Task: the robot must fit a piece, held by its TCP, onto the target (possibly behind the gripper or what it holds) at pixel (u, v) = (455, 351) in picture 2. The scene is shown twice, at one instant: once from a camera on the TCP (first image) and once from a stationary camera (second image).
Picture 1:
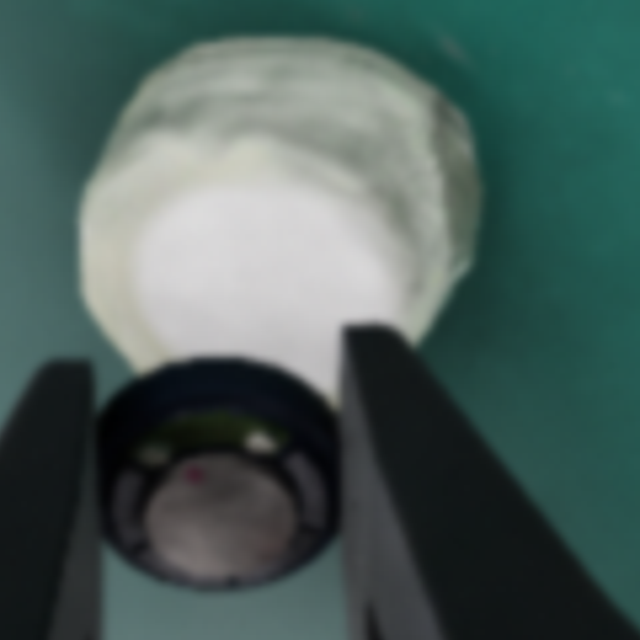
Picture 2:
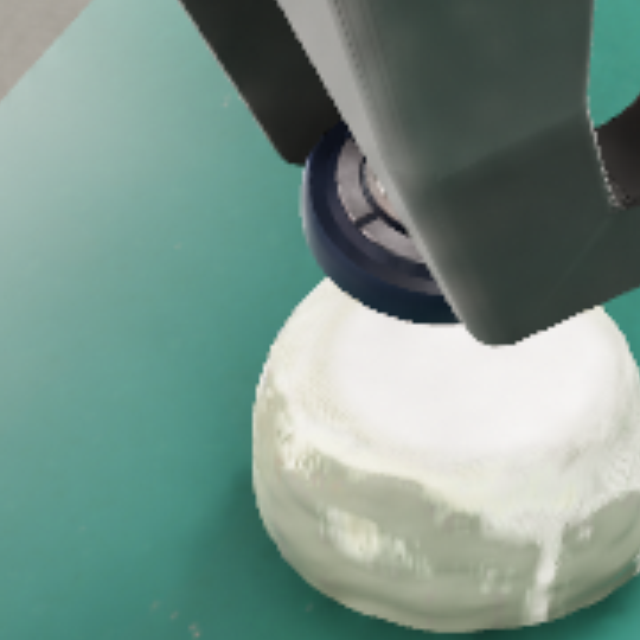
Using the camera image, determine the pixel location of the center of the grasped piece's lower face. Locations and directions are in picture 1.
(217,459)

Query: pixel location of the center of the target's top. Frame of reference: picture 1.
(249,302)

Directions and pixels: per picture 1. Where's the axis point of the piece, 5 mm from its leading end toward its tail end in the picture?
(220,522)

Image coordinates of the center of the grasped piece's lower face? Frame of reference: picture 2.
(435,218)

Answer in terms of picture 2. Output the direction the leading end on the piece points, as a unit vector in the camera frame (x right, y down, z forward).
[-0.27, 0.63, 0.73]

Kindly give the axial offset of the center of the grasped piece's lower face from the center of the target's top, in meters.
0.012 m

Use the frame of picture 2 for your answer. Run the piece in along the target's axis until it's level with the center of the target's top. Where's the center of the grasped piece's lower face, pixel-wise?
(434,365)

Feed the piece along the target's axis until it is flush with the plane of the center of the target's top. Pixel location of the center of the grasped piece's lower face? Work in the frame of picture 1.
(255,325)

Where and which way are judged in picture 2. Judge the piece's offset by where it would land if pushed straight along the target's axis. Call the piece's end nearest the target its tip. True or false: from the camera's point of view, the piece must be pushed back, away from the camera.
True

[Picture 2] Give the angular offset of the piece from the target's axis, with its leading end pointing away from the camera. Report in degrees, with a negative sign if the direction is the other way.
+12

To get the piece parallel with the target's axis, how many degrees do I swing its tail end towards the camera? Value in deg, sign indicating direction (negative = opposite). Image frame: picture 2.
-12

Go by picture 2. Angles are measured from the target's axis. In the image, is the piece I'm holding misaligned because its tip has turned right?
No

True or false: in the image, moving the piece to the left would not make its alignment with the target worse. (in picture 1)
True
